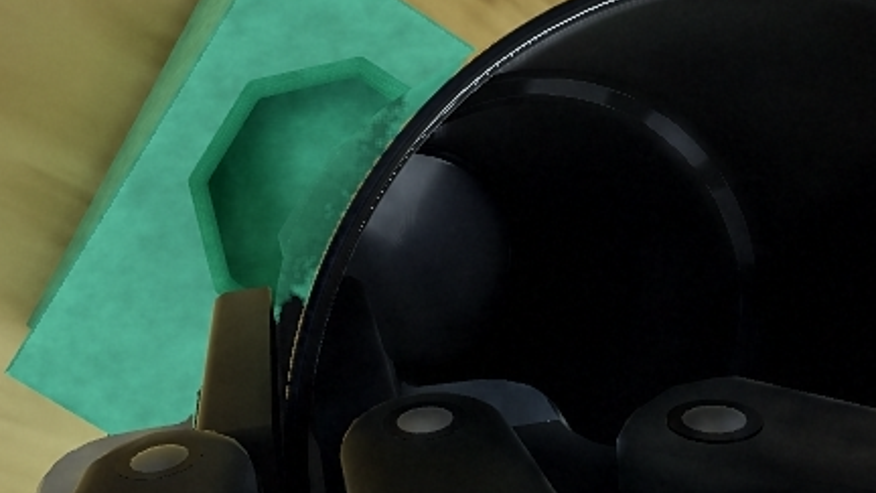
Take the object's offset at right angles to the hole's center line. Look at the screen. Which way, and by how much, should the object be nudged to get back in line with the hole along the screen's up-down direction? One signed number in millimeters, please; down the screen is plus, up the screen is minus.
-10 mm
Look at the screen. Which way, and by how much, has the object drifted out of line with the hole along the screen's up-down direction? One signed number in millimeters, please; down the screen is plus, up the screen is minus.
+10 mm
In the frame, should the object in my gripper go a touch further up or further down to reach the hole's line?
up
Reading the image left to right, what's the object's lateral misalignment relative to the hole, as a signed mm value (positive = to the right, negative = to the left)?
+15 mm
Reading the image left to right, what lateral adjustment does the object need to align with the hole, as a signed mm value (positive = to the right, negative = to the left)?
-15 mm
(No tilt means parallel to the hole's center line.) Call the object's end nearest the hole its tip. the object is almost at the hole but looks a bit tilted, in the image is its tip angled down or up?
its tip is angled up.
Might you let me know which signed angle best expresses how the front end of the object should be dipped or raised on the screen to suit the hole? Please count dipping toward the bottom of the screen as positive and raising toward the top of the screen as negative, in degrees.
+3°
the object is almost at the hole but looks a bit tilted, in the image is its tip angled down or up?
its tip is angled up.
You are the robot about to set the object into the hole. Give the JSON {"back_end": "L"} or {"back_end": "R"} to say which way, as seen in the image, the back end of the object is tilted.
{"back_end": "R"}
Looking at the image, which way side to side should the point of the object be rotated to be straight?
Right
